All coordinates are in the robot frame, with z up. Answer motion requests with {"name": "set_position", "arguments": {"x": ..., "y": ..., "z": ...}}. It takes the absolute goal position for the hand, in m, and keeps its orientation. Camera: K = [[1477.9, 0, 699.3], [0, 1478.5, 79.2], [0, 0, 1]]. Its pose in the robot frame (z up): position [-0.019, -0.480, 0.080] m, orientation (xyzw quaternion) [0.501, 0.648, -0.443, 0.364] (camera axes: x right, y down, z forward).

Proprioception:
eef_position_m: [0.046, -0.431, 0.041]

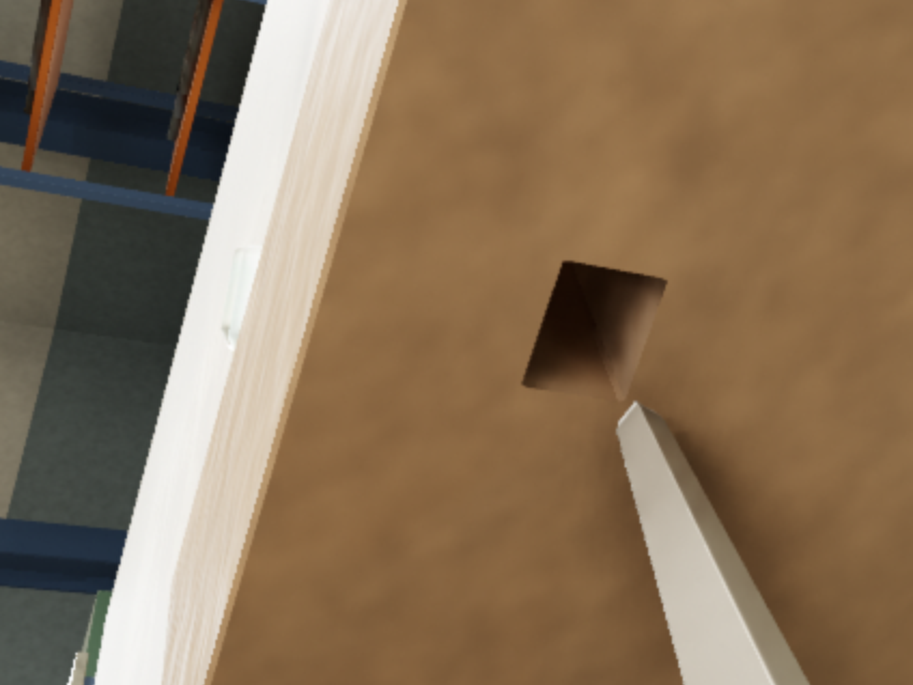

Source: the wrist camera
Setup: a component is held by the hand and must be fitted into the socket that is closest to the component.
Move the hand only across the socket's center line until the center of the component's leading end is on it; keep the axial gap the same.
{"name": "set_position", "arguments": {"x": 0.040, "y": -0.429, "z": 0.046}}
